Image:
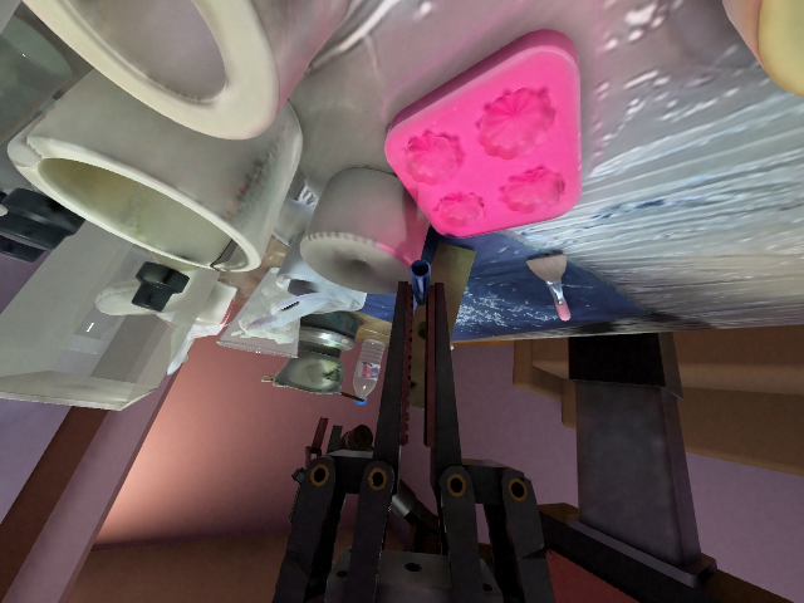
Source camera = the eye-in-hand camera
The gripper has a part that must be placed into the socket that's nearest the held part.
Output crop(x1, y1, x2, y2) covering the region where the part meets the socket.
crop(370, 260, 500, 390)
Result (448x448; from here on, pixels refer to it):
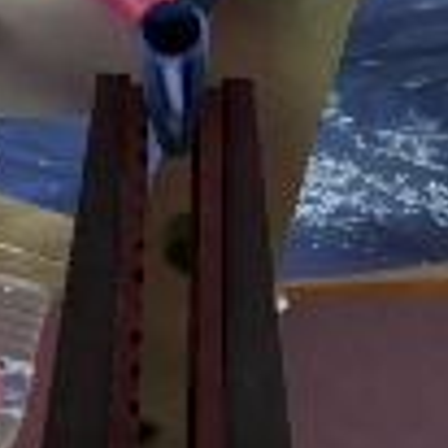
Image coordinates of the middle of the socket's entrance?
[193, 241]
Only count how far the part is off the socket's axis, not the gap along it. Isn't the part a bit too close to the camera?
No
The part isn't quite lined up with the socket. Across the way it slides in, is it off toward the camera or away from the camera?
away
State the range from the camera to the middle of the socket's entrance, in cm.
17.9 cm
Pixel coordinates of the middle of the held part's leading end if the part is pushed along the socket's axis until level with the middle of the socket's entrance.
[173, 213]
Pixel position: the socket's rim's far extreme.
[195, 210]
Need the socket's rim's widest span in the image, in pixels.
66 px
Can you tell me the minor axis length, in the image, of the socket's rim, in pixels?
62 px
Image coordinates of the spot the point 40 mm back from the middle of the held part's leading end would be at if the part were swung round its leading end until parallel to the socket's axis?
[181, 21]
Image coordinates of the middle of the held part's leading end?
[176, 141]
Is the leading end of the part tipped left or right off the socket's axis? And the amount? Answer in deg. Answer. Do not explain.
right, 1°
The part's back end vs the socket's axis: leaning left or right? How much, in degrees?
left, 1°
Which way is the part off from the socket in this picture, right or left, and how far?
Left, 4.5 mm
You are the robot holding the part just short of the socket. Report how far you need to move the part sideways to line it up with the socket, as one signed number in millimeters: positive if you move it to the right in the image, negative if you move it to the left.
+4.5 mm
